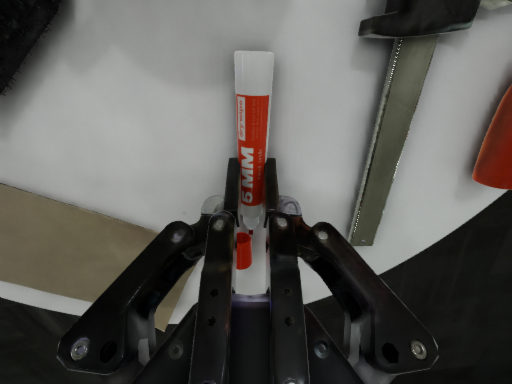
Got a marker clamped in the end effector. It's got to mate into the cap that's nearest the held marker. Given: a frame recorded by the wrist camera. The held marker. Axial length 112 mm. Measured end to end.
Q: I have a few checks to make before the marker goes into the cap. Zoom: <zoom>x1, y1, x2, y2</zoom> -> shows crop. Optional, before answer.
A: <zoom>200, 170, 300, 270</zoom>
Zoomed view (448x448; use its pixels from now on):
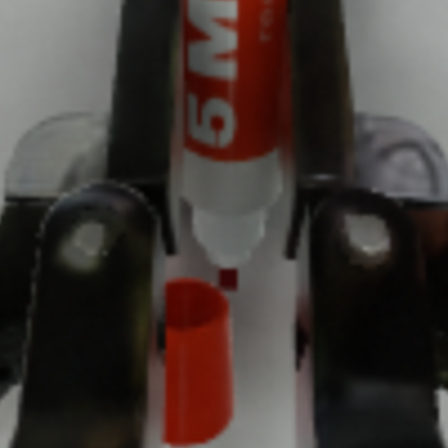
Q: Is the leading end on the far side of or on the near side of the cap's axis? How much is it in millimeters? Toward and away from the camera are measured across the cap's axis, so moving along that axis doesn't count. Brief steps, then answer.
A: Leading end at (228, 283), cap at (184, 304)
Gap along the axis ≈ 3.5 mm
Pushed straight in, it lands at (227, 299)
Its miss has a component of 5.7 px to the far side
Scale that way ≈ 3.92 px/mm
Offset = 5.7 / 3.92 = 1.5 mm
Final answer: 1.5 mm to the far side
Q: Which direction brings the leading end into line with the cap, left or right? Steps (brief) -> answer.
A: Leading end at (228, 283), cap at (184, 304)
Gap along the axis ≈ 3.5 mm
Pushed straight in, it lands at (227, 299)
Its miss has a component of 42.4 px right
Scale that way ≈ 5.97 px/mm
Offset = 42.4 / 5.97 = 7.1 mm
Final answer: left
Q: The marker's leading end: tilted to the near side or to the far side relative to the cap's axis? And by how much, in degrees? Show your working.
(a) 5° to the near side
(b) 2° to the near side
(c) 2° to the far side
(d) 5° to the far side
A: If it were straight, the marker would be seen about 51° from end-on
It's seen about 46° from end-on
Its back end leans 51 - 46 = 5° to the near side, so its leading end points to the far side
Final answer: d
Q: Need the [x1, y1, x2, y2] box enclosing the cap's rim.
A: [148, 282, 220, 329]
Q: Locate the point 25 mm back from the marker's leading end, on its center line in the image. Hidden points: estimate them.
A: (230, 163)
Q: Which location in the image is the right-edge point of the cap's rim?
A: (221, 305)
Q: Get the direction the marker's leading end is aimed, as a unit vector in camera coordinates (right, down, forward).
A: [-0.03, 0.84, 0.54]
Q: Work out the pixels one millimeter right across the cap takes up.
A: 6.0
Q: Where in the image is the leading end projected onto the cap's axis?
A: (185, 288)
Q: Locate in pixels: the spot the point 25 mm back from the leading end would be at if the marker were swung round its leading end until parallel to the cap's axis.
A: (233, 154)
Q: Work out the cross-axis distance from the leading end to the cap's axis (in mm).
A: 7.2
